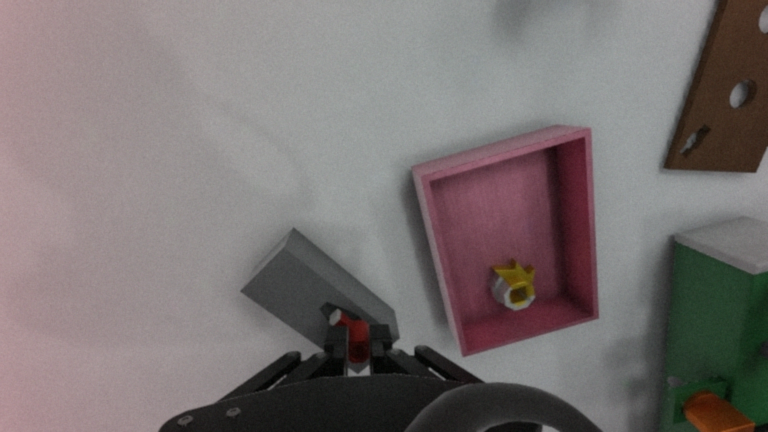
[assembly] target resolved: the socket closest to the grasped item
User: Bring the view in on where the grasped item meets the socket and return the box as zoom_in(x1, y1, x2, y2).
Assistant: zoom_in(310, 260, 430, 380)
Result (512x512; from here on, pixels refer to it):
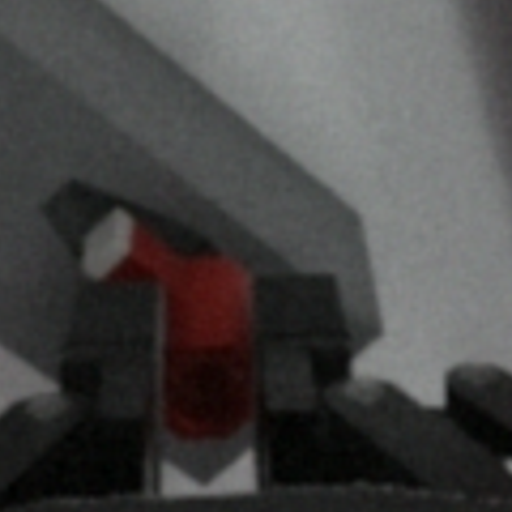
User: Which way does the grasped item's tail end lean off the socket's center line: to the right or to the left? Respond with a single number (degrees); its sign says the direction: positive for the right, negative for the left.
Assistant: -1
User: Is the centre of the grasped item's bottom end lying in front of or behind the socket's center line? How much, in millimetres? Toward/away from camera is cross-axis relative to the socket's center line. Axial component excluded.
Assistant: 0.4 mm behind
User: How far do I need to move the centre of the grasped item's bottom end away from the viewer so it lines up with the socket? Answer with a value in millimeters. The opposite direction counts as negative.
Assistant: -0.4
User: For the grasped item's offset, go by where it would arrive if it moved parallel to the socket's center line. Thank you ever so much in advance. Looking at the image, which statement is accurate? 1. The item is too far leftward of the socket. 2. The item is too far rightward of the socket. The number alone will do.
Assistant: 2
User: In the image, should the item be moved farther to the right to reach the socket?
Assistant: No
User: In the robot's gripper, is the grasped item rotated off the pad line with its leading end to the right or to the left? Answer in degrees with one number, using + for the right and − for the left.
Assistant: 0
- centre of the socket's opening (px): (131, 250)
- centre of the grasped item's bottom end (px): (174, 278)
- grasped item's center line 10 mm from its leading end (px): (172, 338)
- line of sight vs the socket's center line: 37°
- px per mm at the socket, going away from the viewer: 7.5
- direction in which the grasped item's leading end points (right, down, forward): [-0.08, -0.29, 0.95]
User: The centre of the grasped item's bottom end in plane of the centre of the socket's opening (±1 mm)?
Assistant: no
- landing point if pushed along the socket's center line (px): (174, 253)
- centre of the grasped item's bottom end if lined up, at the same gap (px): (129, 276)
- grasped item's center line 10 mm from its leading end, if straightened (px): (173, 341)
